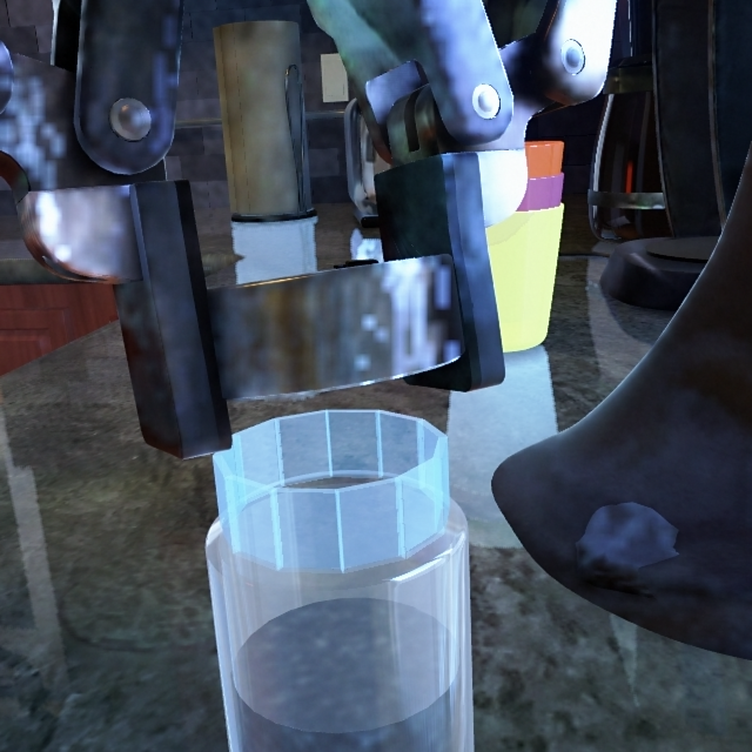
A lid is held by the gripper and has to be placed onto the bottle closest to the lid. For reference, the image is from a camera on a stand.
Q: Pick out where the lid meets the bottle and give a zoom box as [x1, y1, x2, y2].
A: [130, 200, 510, 580]
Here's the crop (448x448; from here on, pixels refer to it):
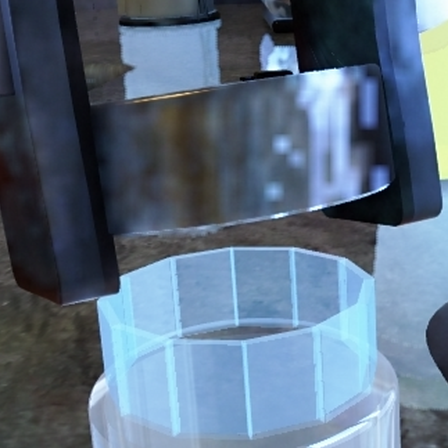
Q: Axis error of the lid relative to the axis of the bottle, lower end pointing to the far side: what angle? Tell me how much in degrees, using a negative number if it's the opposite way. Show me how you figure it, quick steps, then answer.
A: If it were straight, the lid would be seen about 74° from end-on
It's seen about 84° from end-on
Its back end leans 84 - 74 = 10° to the far side, so its lower end points to the near side
Final answer: -10
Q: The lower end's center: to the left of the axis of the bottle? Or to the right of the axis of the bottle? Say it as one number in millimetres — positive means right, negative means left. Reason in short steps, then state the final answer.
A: Lower end at (232, 204), bottle at (237, 289)
Gap along the axis ≈ 11.9 mm
Pushed straight on, it lands at (238, 289)
Its miss has a component of 1.8 px right
Scale that way ≈ 7.48 px/mm
Offset = 1.8 / 7.48 = 0.2 mm
Final answer: 0.2
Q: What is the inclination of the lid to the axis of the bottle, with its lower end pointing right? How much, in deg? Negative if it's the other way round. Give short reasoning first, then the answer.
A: Lower end at (232, 204)
10 mm back along its center line: (220, 128)
If it were straight, that would be at (227, 129)
The difference has a component of 6.5 px left
At about 7.78 px/mm, that's 6.5 / 7.78 = 0.8 mm
Its back end leans asin(0.8 / 10) = 5° that way, so its lower end points right
Final answer: 5
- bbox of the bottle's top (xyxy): [99, 246, 374, 345]
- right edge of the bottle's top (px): (372, 279)
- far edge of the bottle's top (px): (234, 247)
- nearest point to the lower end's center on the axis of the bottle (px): (230, 204)
